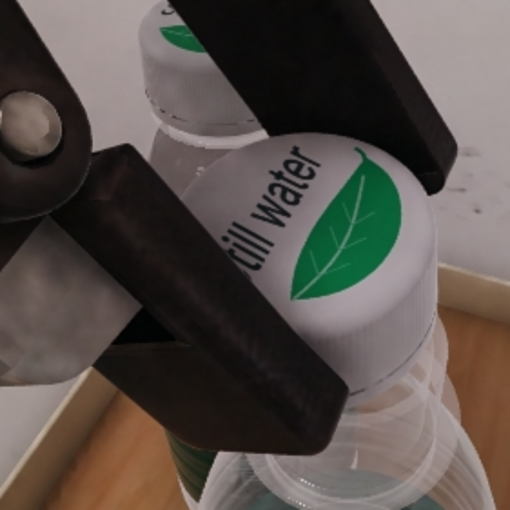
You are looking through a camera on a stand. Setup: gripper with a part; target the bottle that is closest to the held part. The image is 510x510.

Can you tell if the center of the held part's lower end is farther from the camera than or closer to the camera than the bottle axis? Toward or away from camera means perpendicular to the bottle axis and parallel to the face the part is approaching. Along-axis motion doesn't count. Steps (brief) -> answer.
Lower end at (310, 301), bottle at (352, 341)
Gap along the axis ≈ 5.2 mm
Pushed straight on, it lands at (311, 326)
Its miss has a component of 15.5 px farther from the camera
Scale that way ≈ 6.1 px/mm
Offset = 15.5 / 6.1 = 2.5 mm
=> Farther
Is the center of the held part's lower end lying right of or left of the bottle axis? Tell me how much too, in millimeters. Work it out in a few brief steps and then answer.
Lower end at (310, 301), bottle at (352, 341)
Gap along the axis ≈ 5.2 mm
Pushed straight on, it lands at (311, 326)
Its miss has a component of 40.7 px left
Scale that way ≈ 7.53 px/mm
Offset = 40.7 / 7.53 = 5.4 mm
=> Left, 5.4 mm
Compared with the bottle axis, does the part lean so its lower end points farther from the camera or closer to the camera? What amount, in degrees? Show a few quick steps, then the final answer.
If it were straight, the part would be seen about 39° from end-on
It's seen about 36° from end-on
Its top leans 39 - 36 = 3° closer to the camera, so its lower end points farther from the camera
=> Farther, 3°
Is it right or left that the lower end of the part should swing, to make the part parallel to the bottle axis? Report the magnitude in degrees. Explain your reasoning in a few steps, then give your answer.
Lower end at (310, 301)
10 mm back along its center line: (304, 253)
If it were straight, that would be at (309, 249)
The difference has a component of 4.4 px left
At about 8.31 px/mm, that's 4.4 / 8.31 = 0.5 mm
Its top leans asin(0.5 / 10) = 3° that way, so its lower end points right
=> Left, 3°
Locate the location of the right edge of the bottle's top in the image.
(449, 340)
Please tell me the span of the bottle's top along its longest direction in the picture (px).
194 px
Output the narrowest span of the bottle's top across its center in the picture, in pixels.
158 px
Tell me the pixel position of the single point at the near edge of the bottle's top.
(354, 428)
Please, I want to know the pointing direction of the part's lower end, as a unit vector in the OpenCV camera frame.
[0.02, 0.67, 0.74]
